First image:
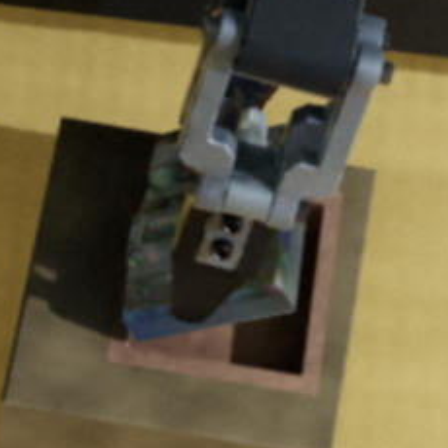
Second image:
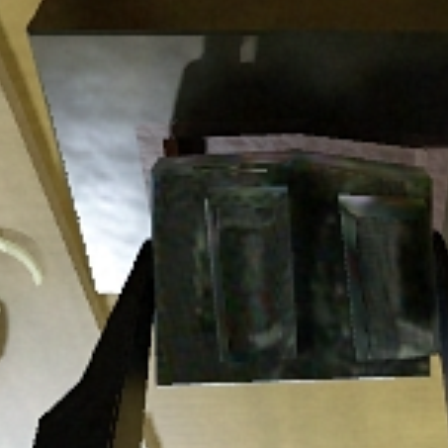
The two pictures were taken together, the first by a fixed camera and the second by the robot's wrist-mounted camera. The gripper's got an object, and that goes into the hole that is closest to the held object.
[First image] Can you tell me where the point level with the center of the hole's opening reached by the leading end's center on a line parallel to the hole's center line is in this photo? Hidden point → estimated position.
(225, 274)
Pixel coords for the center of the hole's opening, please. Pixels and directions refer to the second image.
(294, 206)
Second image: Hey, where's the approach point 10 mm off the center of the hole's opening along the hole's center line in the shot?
(294, 245)
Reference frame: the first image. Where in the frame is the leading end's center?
(229, 244)
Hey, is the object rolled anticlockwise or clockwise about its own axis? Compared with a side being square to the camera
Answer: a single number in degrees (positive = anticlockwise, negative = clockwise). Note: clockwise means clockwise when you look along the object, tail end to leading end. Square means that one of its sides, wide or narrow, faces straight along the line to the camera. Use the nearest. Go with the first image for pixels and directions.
-33
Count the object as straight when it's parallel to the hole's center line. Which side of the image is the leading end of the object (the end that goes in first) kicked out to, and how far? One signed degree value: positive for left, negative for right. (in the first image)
-31°
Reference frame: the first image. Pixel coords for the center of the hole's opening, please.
(226, 273)
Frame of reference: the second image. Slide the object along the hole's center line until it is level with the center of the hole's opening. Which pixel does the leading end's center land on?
(294, 205)
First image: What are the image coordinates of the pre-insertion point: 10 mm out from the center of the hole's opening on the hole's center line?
(230, 248)
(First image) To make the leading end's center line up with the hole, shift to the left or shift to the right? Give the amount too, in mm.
Right, 0.3 mm
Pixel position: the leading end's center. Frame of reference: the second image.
(293, 252)
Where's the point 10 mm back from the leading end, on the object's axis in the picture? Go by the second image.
(292, 274)
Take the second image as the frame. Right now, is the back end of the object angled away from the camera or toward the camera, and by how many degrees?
Toward the camera, 31 degrees
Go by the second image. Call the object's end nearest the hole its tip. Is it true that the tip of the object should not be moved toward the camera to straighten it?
No
